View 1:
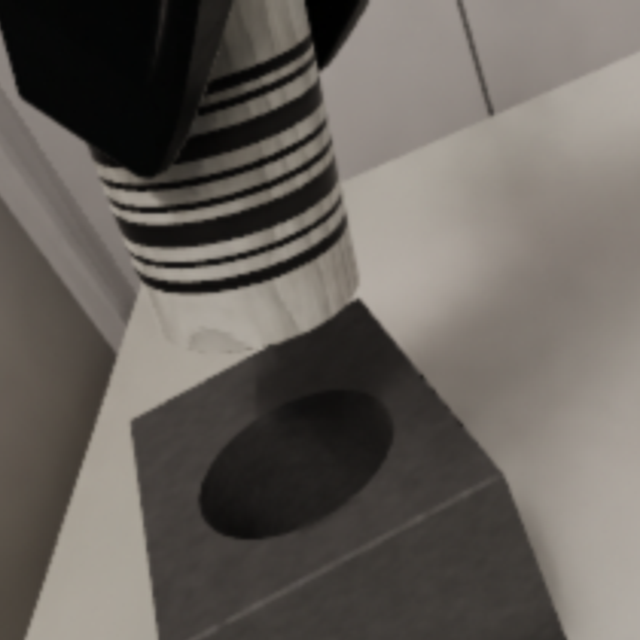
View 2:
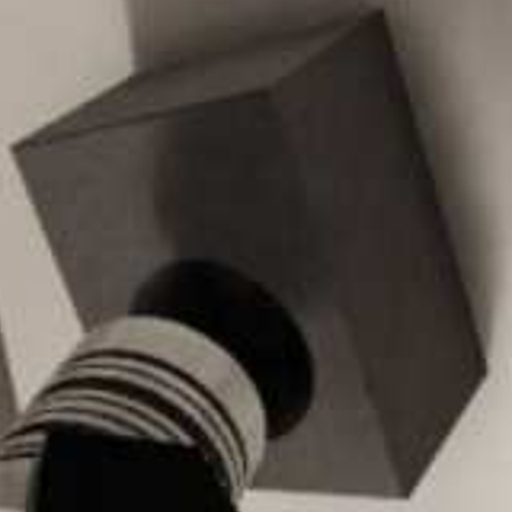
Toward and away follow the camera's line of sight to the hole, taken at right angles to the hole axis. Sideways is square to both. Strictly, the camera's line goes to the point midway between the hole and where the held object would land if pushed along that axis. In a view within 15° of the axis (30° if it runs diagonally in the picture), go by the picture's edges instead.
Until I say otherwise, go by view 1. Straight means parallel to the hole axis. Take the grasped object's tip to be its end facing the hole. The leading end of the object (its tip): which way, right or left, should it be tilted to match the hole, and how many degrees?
Right, 11°

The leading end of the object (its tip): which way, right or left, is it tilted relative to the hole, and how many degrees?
Left, 11°

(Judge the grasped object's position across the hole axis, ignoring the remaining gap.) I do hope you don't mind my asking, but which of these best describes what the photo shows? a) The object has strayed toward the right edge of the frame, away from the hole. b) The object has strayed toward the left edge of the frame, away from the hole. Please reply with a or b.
a

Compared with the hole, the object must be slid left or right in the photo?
Left

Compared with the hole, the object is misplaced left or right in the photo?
Right

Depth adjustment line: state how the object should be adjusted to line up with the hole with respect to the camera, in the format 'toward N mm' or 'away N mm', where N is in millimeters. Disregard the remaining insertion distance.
toward 5.1 mm

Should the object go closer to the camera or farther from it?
Closer

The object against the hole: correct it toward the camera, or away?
toward the camera
